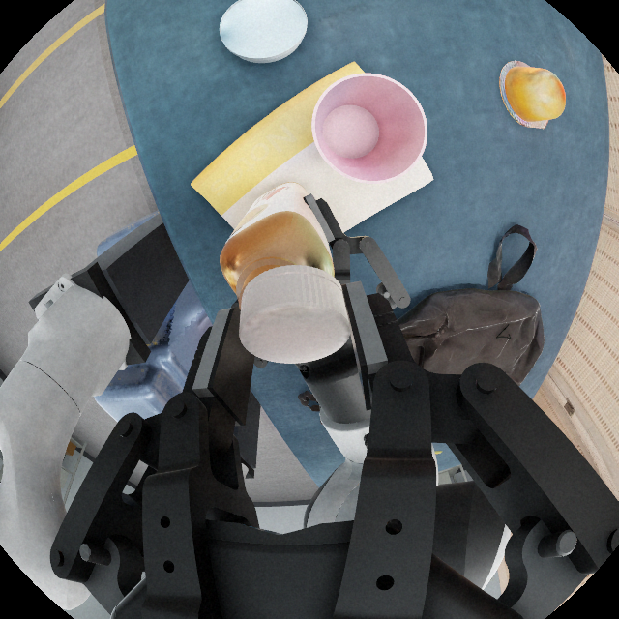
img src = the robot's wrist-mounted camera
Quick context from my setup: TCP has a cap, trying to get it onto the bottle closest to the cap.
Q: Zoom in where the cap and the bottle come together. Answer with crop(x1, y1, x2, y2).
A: crop(180, 190, 380, 390)
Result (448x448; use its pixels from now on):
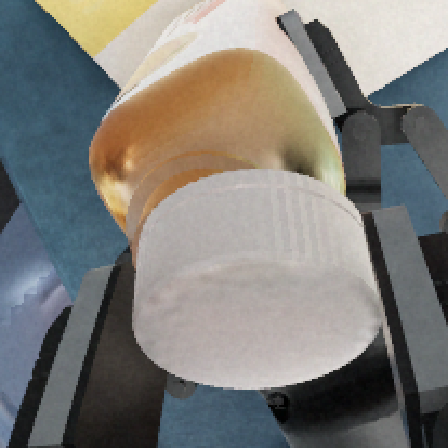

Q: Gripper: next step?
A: Tilt the cap's rear end 4.9° left and 17.3° closer to the camera, pivoting on its leading end. Shift the cap 9 mm left and 15 mm farther from the camera. Then slide it straight on.

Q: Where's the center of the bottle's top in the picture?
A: (205, 259)

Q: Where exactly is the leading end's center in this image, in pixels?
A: (253, 251)

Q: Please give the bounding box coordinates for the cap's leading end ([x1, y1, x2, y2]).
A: [139, 167, 366, 313]

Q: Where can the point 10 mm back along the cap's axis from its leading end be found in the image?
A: (256, 299)

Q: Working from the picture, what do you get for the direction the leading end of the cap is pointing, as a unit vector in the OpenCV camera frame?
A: [-0.09, -0.80, 0.60]

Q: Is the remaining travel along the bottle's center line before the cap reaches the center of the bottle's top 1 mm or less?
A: No

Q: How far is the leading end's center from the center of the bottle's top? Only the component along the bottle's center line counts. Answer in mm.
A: 19 mm

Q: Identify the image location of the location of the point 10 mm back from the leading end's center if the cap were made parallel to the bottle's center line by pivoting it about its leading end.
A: (252, 286)

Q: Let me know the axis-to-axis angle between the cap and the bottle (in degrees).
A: 18.0
